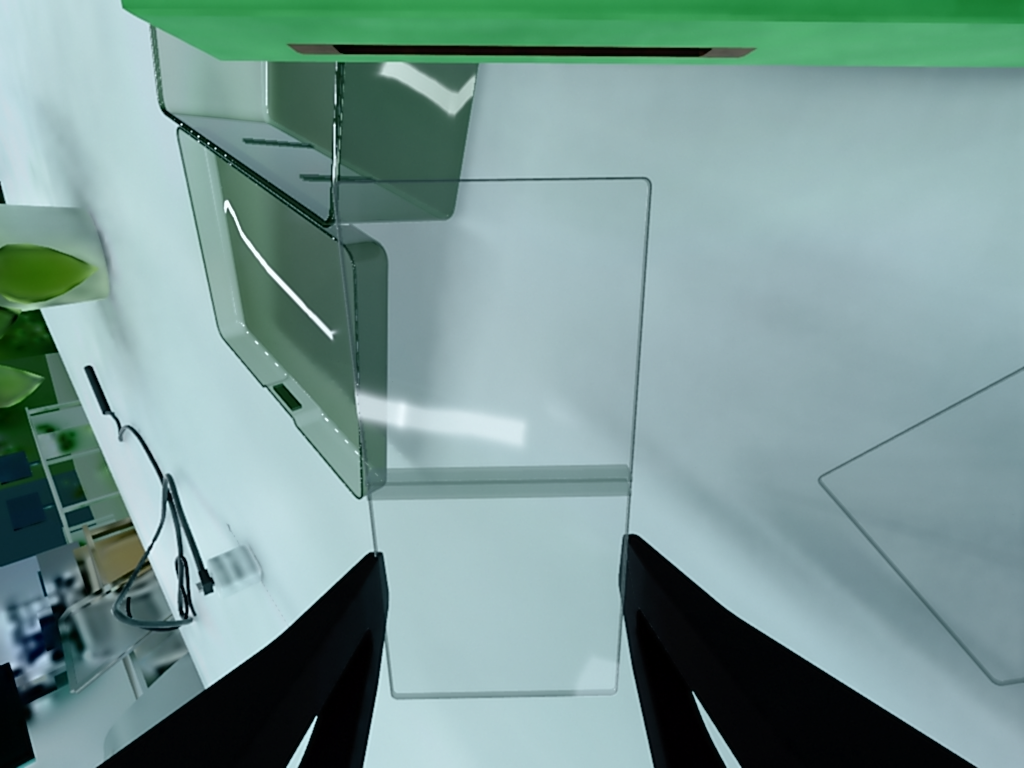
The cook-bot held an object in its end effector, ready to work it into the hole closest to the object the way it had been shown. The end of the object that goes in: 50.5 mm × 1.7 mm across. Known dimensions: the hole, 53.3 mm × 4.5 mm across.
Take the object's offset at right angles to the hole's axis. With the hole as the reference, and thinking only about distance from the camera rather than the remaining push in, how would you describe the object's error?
Further from the camera than the target

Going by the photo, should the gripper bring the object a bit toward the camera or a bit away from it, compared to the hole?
A bit toward the camera, 2.1 mm.

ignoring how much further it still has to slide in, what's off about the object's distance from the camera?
it's too far

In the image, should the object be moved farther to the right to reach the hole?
Yes

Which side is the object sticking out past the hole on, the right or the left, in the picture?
left
